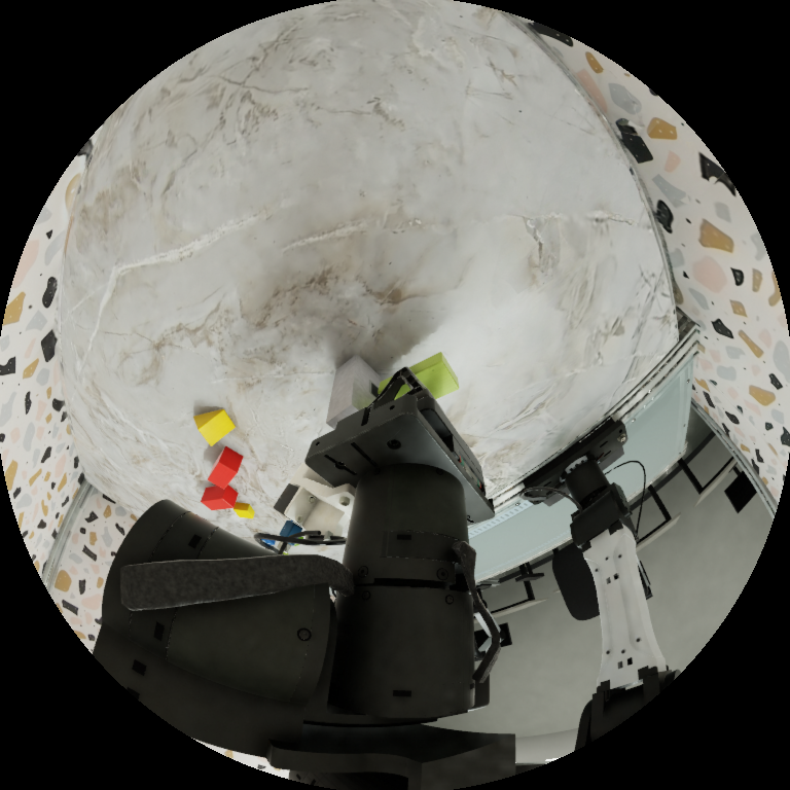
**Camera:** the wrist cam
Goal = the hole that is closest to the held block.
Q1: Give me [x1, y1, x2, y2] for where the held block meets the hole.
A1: [330, 340, 460, 470]
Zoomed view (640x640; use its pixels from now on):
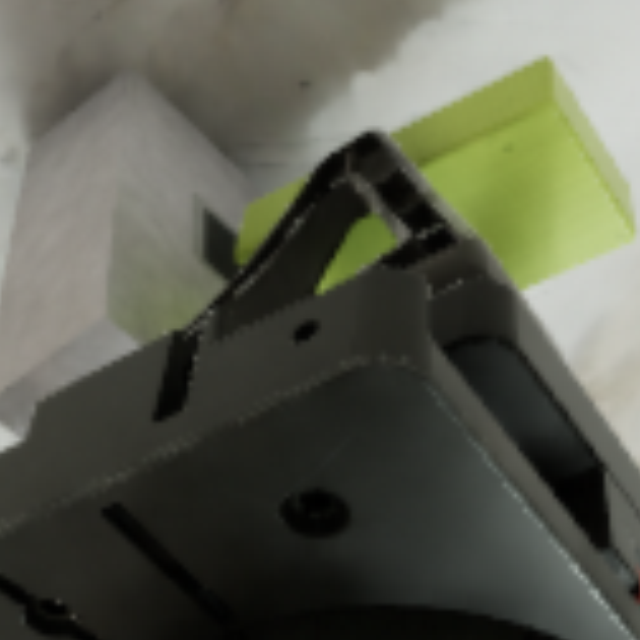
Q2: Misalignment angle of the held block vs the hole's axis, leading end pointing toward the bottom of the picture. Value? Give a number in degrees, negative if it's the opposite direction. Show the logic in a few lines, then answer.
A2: Leading end at (286, 291)
50 mm back along its center line: (549, 167)
If it were straight, that would be at (529, 125)
The difference has a component of 45.6 px toward the bottom of the picture
At about 6.34 px/mm, that's 45.6 / 6.34 = 7.2 mm
Its rear end leans asin(7.2 / 50) = 8° that way, so its leading end points toward the top of the picture
Answer: -8
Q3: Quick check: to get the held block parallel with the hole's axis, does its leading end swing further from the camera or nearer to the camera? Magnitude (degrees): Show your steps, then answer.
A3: If it were straight, the held block would be seen about 69° from end-on
It's seen about 65° from end-on
Its rear end leans 69 - 65 = 4° nearer to the camera, so its leading end points further from the camera
Answer: 4° nearer
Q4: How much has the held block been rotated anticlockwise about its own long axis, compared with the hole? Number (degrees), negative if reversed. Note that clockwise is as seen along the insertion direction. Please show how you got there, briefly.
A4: Across its leading end, its midline runs from (236, 229) to (334, 348)
Matched to the hole, that would run from (235, 234) to (334, 343)
So it's rolled about 5° clockwise
Answer: -5
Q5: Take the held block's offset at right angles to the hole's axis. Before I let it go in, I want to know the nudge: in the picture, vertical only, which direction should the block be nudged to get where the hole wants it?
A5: Up
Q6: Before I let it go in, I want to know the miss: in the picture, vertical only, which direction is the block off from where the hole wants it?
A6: Down
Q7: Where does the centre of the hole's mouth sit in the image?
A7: (261, 285)
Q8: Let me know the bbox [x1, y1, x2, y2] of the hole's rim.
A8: [204, 205, 319, 364]
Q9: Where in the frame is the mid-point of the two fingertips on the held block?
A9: (413, 236)
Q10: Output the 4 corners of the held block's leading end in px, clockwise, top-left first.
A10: (243, 203), (338, 321), (330, 377), (229, 257)
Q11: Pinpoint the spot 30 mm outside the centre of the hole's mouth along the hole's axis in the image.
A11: (399, 190)
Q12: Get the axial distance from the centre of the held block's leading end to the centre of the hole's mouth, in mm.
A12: 4.9
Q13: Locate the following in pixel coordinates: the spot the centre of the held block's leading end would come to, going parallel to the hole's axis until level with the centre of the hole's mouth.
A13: (264, 306)
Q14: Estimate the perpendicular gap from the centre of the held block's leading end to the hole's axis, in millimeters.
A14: 5.3
